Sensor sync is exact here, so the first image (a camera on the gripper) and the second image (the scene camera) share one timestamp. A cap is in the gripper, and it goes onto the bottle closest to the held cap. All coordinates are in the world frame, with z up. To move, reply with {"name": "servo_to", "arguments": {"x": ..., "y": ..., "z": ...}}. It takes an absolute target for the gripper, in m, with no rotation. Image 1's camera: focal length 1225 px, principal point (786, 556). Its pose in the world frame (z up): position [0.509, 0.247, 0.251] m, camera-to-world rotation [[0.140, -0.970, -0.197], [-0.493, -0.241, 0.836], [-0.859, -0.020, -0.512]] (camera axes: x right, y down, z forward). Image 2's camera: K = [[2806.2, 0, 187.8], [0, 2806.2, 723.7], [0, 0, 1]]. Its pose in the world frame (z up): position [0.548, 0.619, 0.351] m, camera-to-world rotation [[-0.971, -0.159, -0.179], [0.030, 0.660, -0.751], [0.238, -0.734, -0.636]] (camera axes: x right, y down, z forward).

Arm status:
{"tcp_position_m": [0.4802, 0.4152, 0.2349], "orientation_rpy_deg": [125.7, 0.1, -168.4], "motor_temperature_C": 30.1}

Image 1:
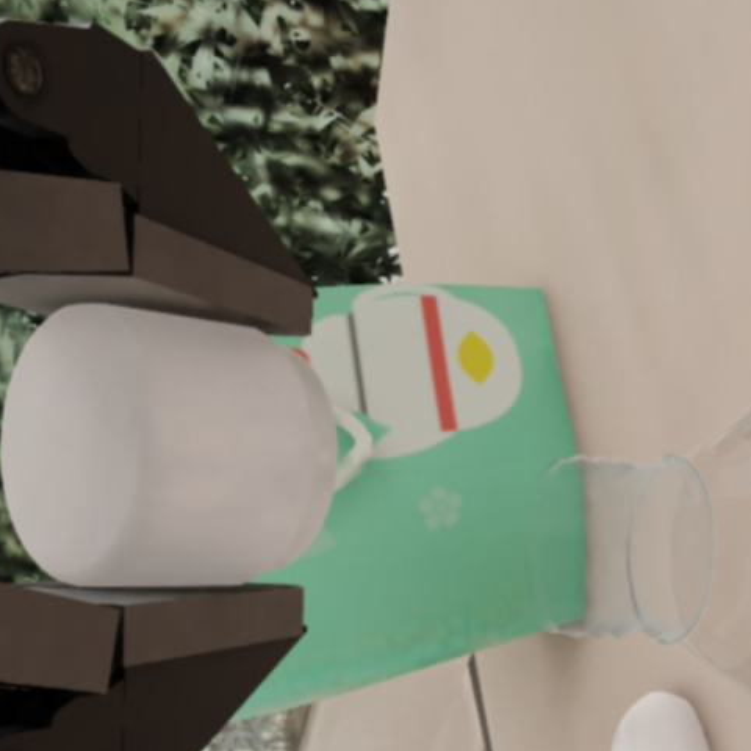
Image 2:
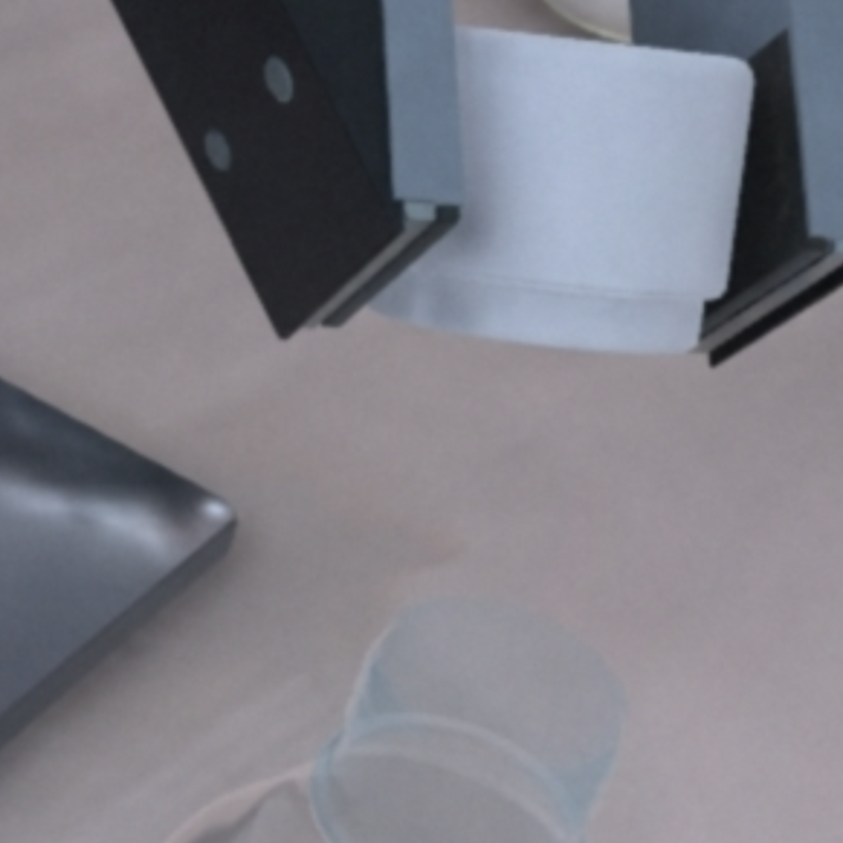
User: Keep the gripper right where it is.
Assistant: {"name": "servo_to", "arguments": {"x": 0.4802, "y": 0.4152, "z": 0.2349}}
